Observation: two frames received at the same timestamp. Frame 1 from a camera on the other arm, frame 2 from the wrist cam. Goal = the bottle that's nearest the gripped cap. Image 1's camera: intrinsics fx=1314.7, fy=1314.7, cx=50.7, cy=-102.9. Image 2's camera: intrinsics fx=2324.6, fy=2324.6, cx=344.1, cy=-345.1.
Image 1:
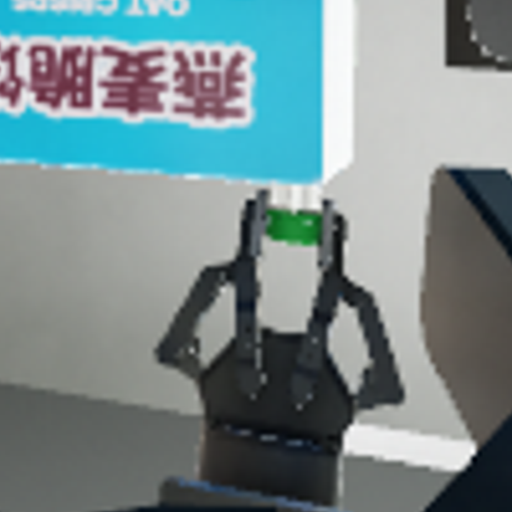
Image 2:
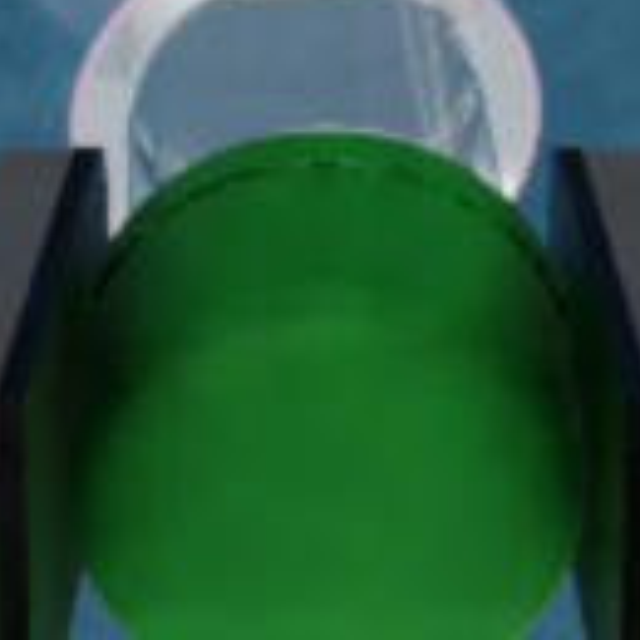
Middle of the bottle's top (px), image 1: (295, 207)
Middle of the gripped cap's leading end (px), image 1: (295, 210)
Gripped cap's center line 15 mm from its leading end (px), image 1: (293, 237)
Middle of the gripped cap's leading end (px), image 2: (326, 337)
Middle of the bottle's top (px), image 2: (323, 286)
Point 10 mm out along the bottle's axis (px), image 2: (335, 397)
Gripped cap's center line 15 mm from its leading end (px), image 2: (326, 499)
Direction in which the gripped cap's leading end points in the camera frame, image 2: [-0.01, -0.34, 0.94]
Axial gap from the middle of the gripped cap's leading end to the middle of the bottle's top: 2 mm
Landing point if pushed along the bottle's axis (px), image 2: (323, 316)
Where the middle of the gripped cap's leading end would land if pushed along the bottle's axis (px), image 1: (295, 206)
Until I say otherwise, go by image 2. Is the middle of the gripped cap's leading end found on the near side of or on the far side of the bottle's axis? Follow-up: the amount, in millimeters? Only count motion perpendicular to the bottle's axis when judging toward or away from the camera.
Far side, 2 mm
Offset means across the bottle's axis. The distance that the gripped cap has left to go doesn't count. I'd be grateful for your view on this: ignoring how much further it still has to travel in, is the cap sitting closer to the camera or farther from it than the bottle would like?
farther
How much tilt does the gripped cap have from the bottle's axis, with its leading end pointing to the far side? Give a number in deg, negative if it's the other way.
5.2
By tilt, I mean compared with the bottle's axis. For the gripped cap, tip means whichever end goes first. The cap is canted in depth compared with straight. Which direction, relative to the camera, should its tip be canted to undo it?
Toward the camera
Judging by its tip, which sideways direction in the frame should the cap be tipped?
Left
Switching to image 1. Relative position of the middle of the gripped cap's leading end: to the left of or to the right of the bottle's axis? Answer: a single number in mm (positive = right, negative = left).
0
